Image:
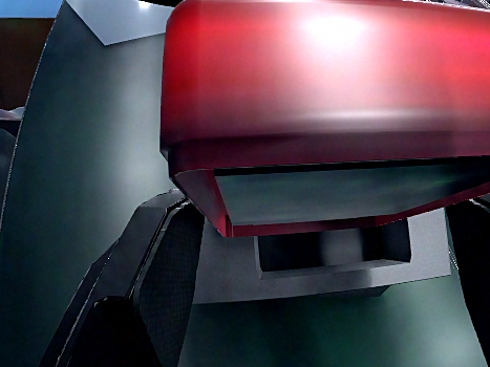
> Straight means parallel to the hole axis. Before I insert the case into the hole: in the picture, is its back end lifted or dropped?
Lifted
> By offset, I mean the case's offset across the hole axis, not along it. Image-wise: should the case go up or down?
Down
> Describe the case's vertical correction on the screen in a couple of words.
Move it down
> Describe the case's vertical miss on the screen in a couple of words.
Too far up
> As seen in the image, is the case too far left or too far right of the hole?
Too far left
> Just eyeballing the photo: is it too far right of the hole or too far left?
It's too far left.
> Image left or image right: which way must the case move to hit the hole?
Image right
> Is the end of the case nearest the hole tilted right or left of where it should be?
left
